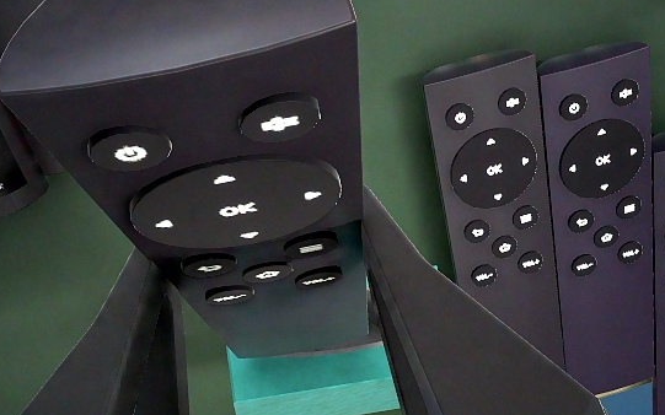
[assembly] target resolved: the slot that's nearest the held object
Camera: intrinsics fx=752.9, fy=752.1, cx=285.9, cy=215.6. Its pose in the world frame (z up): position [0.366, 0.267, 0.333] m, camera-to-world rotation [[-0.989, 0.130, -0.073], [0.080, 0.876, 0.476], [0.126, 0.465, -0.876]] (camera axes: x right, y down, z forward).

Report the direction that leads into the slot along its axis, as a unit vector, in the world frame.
[0.00, 0.84, -0.54]

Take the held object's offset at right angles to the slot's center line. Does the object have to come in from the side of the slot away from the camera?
No

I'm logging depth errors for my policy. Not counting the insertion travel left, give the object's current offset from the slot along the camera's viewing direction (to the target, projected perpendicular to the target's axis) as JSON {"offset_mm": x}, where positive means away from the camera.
{"offset_mm": -9}

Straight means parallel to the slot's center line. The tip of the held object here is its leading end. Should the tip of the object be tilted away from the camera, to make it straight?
No

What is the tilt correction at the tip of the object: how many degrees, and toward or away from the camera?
8° toward the camera

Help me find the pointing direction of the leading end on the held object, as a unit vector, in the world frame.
[-0.13, 0.76, -0.63]

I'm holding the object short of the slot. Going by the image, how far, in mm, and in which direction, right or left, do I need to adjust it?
13 mm, right

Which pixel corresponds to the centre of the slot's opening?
(338, 320)

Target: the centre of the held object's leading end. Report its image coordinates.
(299, 327)

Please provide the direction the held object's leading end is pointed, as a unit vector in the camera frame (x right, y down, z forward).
[0.11, 0.36, 0.93]

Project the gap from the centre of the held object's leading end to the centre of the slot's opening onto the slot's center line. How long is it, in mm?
12 mm

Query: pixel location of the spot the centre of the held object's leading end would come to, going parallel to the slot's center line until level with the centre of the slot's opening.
(298, 340)

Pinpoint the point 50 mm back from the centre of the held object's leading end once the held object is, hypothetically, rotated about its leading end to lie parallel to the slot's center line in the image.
(302, 261)
